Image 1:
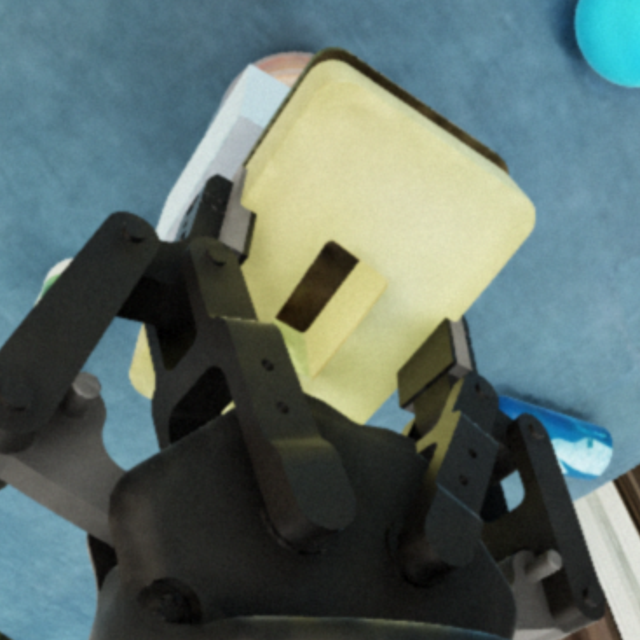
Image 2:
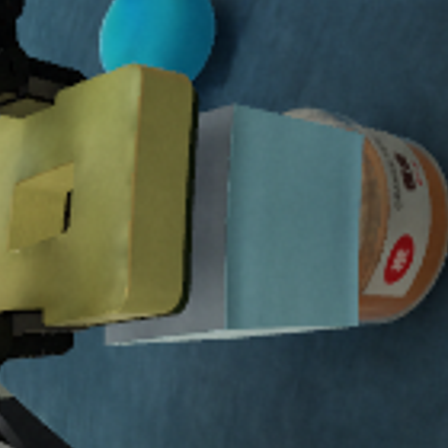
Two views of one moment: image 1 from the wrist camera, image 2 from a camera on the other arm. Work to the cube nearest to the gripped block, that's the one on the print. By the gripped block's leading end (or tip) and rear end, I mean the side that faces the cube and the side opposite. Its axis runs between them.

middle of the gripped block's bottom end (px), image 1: (318, 249)
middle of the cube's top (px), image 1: (277, 253)
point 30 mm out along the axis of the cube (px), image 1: (278, 303)
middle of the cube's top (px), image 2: (161, 229)
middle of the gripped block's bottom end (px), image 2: (98, 219)
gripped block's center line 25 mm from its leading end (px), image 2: (40, 215)
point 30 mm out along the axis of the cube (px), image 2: (93, 225)
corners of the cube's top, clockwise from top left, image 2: (109, 140), (234, 101), (226, 331), (103, 347)
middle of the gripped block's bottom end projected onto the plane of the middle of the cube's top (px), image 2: (135, 221)
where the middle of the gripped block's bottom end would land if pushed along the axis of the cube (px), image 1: (315, 223)
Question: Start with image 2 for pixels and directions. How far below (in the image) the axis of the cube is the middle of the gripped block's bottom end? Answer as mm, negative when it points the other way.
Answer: -1.9
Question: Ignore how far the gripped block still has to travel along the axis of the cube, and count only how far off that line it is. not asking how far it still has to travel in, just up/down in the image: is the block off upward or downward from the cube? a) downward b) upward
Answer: b
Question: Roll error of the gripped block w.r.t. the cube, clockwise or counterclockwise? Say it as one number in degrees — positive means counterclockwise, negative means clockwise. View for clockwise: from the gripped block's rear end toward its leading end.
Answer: -1
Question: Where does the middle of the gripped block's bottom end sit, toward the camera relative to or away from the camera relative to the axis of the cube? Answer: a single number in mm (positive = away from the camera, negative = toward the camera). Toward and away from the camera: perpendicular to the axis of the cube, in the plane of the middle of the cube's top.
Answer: +16.2
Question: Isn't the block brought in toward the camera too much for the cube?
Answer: No
